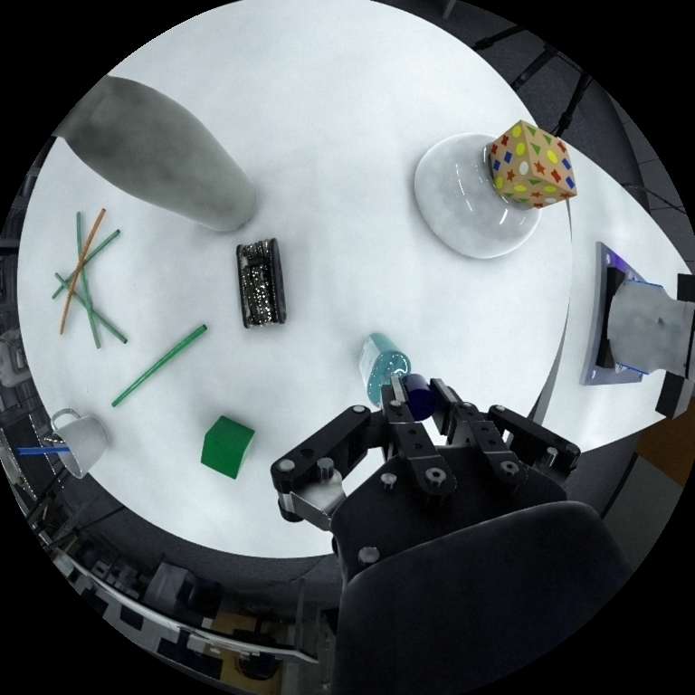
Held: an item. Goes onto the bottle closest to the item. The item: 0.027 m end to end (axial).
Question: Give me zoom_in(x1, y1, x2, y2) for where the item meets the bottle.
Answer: zoom_in(350, 340, 450, 440)
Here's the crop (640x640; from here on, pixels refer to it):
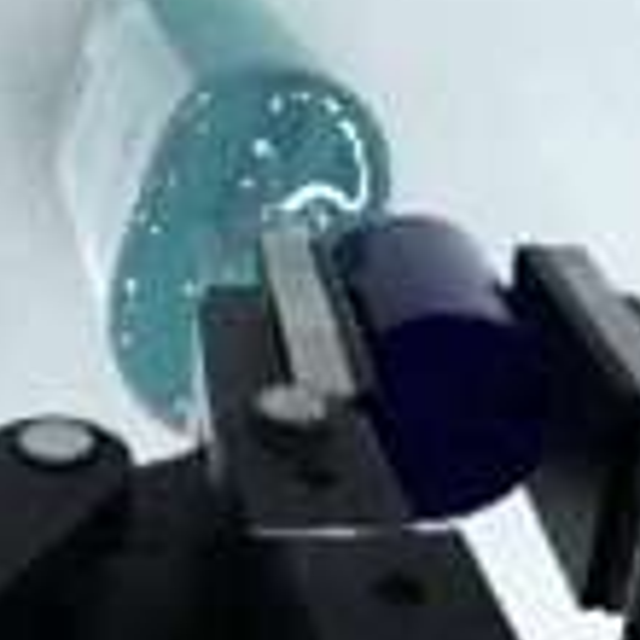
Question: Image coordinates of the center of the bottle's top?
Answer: (257, 272)
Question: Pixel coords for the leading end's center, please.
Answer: (400, 306)
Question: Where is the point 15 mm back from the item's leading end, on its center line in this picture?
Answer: (422, 368)
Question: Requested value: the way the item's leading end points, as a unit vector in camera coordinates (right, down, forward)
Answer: [0.09, -0.27, 0.96]
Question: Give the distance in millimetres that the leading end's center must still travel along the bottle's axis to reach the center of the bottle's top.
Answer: 20.3 mm
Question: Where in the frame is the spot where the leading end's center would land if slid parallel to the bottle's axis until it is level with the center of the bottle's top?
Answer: (355, 244)
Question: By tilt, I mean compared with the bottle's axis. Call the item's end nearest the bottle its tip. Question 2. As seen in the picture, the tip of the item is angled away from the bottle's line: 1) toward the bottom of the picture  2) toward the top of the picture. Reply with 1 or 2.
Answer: 2
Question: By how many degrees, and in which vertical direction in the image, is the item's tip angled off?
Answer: 3° up
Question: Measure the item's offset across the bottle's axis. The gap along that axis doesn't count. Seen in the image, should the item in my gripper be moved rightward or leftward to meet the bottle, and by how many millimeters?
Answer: Leftward, 12.0 mm
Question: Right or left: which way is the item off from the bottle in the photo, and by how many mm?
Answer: Right, 12.0 mm
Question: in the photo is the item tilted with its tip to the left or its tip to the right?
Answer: right
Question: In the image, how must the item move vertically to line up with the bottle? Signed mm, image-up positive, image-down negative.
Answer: -3.3 mm
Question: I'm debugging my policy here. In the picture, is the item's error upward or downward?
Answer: Upward
